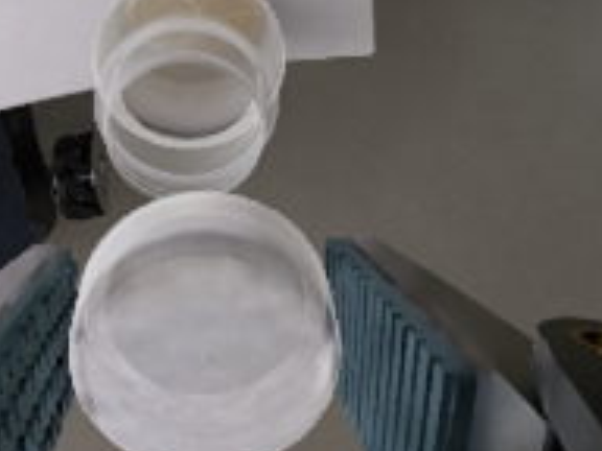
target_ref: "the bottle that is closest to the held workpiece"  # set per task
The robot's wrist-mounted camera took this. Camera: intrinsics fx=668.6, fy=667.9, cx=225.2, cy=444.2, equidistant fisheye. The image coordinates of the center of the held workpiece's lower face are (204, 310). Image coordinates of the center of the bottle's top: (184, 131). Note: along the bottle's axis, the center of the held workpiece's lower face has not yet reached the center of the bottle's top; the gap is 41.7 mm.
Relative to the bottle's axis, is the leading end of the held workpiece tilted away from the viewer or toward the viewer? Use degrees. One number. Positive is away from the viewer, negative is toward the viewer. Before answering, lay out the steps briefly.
If it were straight, the held workpiece would be seen about 37° from end-on
It's seen about 25° from end-on
Its back end leans 37 - 25 = 12° toward the viewer, so its leading end points away from the viewer
Answer: +12
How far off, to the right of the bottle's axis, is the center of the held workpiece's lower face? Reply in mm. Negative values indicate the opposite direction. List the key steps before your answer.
Leading end at (204, 310), bottle at (184, 131)
Gap along the axis ≈ 41.7 mm
Pushed straight on, it lands at (201, 197)
Its miss has a component of 16.8 px to the right
Scale that way ≈ 4.73 px/mm
Offset = 16.8 / 4.73 = 3.6 mm
Answer: +3.6
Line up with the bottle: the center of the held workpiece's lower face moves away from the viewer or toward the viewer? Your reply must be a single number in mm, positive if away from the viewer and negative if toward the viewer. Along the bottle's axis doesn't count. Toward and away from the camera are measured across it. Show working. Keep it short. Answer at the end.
Leading end at (204, 310), bottle at (184, 131)
Gap along the axis ≈ 41.7 mm
Pushed straight on, it lands at (201, 197)
Its miss has a component of 66.8 px away from the viewer
Scale that way ≈ 4.18 px/mm
Offset = 66.8 / 4.18 = 16.0 mm
Answer: -16.0
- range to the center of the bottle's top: 14.3 cm
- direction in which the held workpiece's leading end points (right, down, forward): [-0.03, -0.59, 0.80]
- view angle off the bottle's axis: 22 degrees
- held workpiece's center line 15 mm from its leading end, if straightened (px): (206, 369)
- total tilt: 12 degrees
